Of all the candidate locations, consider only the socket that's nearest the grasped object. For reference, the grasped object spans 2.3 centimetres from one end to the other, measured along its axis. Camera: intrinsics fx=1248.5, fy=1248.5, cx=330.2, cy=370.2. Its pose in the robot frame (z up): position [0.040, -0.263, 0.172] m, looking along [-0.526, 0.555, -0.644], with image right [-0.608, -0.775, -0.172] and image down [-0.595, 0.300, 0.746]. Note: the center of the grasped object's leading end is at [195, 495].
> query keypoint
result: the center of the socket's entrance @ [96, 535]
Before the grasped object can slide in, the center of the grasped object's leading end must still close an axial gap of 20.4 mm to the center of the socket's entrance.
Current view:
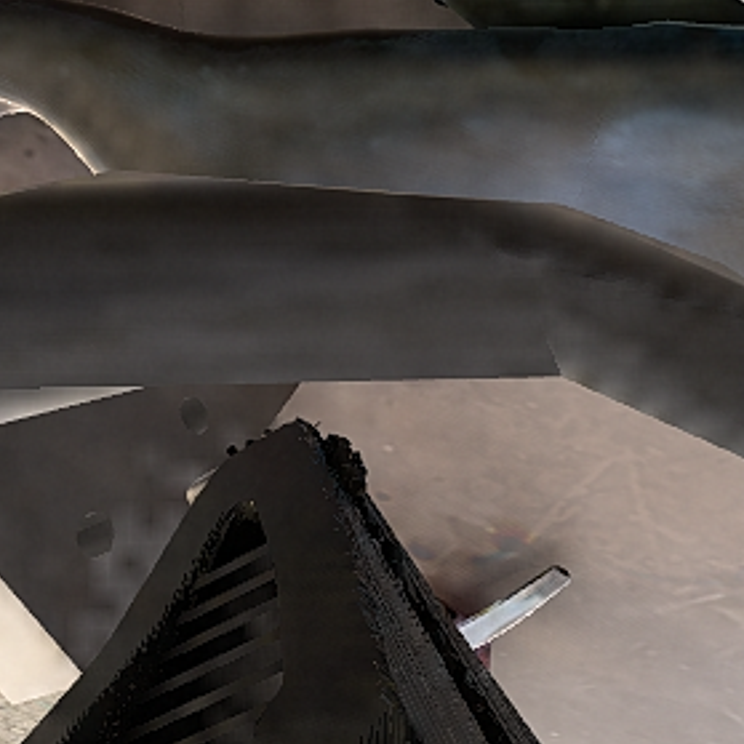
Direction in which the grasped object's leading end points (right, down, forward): [-0.73, 0.32, 0.60]
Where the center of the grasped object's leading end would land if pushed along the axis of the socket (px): [106, 531]
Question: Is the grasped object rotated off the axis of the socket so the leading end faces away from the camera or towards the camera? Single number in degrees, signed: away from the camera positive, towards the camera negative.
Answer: 1
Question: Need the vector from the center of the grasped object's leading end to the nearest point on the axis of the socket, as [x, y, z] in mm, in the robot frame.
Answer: [1.4, 0.1, 1.6]
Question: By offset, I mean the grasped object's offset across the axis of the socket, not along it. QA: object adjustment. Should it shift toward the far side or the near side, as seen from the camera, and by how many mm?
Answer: Near side, 2.1 mm
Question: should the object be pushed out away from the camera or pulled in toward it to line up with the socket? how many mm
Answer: pulled in toward the camera, 2.1 mm
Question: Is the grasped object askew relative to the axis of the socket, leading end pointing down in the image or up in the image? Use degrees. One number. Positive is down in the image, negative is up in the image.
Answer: 0
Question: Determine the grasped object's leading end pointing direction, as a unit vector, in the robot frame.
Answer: [-0.06, 1.00, -0.02]
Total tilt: 2°
